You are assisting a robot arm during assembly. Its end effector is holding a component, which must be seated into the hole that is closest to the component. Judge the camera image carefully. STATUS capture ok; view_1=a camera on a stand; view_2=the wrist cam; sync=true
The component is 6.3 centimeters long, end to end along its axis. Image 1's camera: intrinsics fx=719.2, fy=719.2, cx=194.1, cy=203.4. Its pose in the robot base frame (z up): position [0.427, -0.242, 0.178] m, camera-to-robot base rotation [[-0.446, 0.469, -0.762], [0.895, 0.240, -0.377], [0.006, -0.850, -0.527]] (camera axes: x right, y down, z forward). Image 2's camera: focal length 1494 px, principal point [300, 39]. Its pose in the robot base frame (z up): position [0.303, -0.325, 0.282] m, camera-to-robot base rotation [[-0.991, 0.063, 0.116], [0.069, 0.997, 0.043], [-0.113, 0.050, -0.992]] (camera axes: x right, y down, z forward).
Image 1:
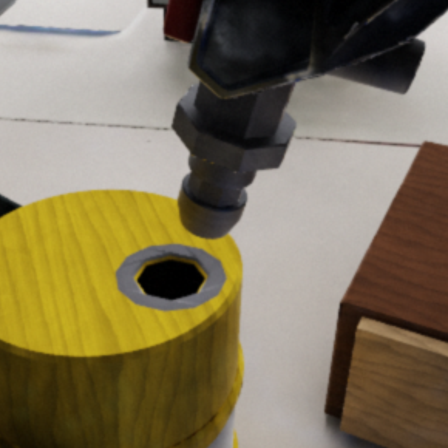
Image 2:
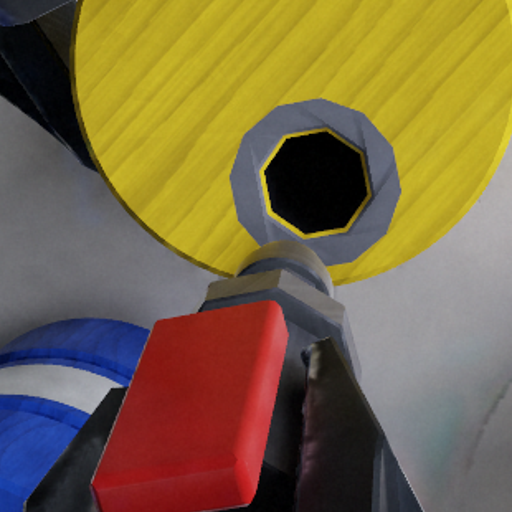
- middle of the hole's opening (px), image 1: [171, 275]
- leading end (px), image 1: [204, 222]
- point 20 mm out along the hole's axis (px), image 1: [170, 190]
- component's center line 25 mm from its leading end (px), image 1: [240, 107]
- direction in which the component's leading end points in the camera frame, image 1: [-0.22, 0.77, 0.60]
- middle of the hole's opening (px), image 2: [315, 184]
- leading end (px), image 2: [286, 275]
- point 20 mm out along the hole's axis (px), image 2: [297, 209]
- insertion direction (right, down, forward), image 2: [0.11, -0.05, 0.99]
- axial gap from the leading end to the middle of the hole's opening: 17 mm
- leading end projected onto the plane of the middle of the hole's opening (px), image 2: [301, 249]
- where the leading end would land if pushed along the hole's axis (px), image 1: [203, 293]

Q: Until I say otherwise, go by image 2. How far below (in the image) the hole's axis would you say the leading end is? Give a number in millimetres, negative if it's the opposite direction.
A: 9

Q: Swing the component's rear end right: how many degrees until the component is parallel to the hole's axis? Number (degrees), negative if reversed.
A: -1

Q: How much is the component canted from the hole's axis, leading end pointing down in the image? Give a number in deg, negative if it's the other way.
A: -14
